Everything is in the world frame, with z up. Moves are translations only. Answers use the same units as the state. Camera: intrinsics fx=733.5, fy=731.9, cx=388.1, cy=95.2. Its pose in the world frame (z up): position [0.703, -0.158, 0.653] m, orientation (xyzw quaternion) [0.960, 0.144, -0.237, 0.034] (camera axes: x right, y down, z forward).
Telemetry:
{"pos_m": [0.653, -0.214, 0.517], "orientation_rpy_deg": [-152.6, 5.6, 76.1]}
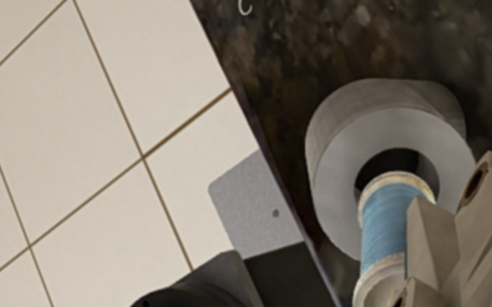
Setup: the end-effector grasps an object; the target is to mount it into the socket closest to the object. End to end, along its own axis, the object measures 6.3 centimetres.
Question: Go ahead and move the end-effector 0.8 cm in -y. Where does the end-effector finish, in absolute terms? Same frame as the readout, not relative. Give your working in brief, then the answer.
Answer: Now at [0.653, -0.214, 0.517]
Move by [0.000, -0.008, 0.000]
x: 0.653 + 0.000 = 0.653
y: -0.214 - 0.008 = -0.222
z: 0.517 + 0.000 = 0.517
Final answer: [0.653, -0.222, 0.517]
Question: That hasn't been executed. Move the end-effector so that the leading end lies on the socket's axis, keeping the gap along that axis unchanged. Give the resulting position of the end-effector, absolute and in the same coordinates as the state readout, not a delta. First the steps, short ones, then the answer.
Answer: Now at [0.653, -0.214, 0.517]
Move by [-0.001, 0.004, 0.001]
x: 0.653 - 0.001 = 0.652
y: -0.214 + 0.004 = -0.210
z: 0.517 + 0.001 = 0.518
Final answer: [0.652, -0.210, 0.518]
